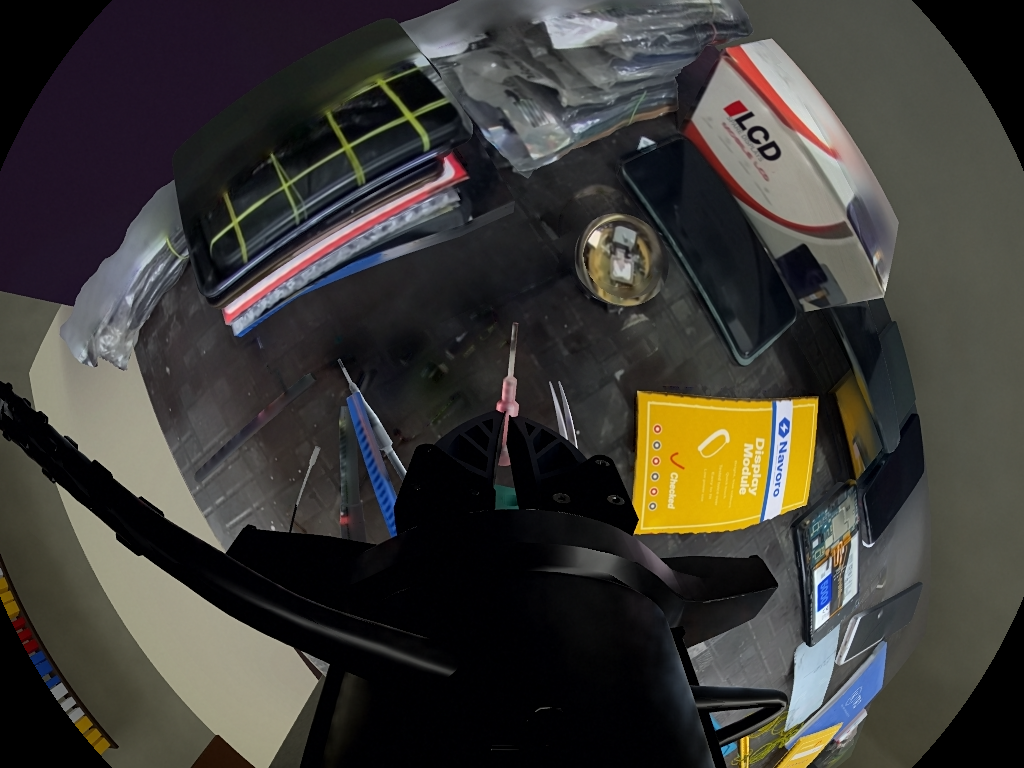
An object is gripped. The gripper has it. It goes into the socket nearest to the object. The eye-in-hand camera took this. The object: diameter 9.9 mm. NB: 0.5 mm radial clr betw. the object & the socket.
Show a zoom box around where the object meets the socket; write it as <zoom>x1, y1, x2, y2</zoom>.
<zoom>430, 350, 620, 540</zoom>
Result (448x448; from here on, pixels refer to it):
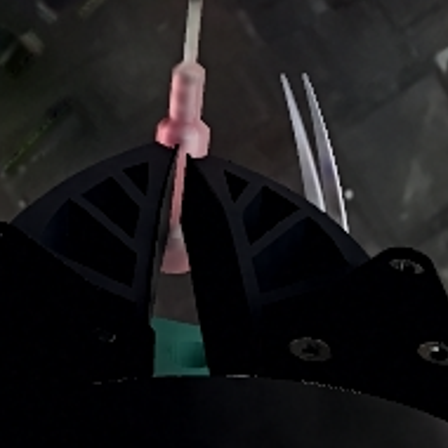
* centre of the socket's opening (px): [191, 354]
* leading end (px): [171, 261]
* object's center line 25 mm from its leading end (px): [181, 146]
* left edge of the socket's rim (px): [166, 352]
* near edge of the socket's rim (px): [191, 368]
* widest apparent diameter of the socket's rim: 50 px
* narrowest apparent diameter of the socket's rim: 28 px
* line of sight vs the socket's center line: 56°
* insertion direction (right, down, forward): [-0.07, 0.96, 0.28]
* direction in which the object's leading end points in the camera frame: [-0.09, 0.95, 0.29]
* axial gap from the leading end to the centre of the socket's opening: 25 mm
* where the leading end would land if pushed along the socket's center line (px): [164, 361]
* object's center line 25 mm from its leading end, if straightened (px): [178, 145]
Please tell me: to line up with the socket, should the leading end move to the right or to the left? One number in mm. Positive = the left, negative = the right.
-6
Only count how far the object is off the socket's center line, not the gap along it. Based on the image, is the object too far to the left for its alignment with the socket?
Yes
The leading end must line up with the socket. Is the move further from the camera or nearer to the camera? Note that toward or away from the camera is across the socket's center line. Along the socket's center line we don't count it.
further
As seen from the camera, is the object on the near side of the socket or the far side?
near
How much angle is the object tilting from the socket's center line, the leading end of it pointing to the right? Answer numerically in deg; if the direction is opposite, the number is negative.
-1
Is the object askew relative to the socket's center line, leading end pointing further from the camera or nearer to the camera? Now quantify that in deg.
0°
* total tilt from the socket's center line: 1°
